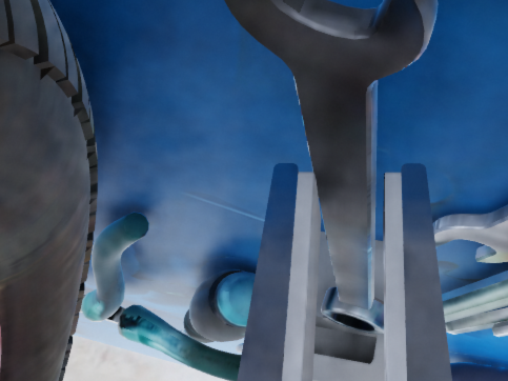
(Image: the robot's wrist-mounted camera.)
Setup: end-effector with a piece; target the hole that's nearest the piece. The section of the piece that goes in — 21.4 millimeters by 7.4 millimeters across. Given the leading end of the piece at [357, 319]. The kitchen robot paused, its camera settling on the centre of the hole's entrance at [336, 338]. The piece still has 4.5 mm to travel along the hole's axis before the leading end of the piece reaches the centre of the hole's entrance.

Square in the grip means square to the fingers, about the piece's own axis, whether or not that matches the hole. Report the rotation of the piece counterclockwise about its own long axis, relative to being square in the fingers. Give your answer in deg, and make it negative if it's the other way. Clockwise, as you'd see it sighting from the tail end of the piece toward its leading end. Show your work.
Across its leading end, its midline runs from [342, 314] to [373, 323]
Square in the fingers, that would run from [341, 318] to [374, 319]
So it's rolled about 16° clockwise
Answer: -16

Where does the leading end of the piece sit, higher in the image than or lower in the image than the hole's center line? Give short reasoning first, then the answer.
Leading end at [357, 319], hole at [336, 338]
Gap along the axis ≈ 4.5 mm
Pushed straight in, it lands at [358, 322]
Its miss has a component of 15.8 px up in the image
Scale that way ≈ 3.07 px/mm
Offset = 15.8 / 3.07 = 5.1 mm
Answer: Higher

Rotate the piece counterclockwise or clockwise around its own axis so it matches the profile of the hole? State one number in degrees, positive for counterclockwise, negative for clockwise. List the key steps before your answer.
Across its leading end, its midline runs from [342, 314] to [373, 323]
Matched to the hole, that would run from [341, 316] to [374, 322]
So it's rolled about 6° clockwise
Answer: 6

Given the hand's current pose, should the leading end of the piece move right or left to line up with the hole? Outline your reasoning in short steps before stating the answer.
Leading end at [357, 319], hole at [336, 338]
Gap along the axis ≈ 4.5 mm
Pushed straight in, it lands at [358, 322]
Its miss has a component of 22.1 px right
Scale that way ≈ 3.02 px/mm
Offset = 22.1 / 3.02 = 7.3 mm
Answer: Left
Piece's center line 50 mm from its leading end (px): [351, 273]
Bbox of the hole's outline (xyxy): [294, 313, 378, 364]
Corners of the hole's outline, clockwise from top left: [301, 313], [378, 327], [372, 364], [294, 349]
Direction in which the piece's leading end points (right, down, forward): [0.06, 0.46, 0.89]
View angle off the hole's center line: 12 deg
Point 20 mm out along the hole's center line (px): [331, 324]
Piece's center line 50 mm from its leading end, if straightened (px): [348, 274]
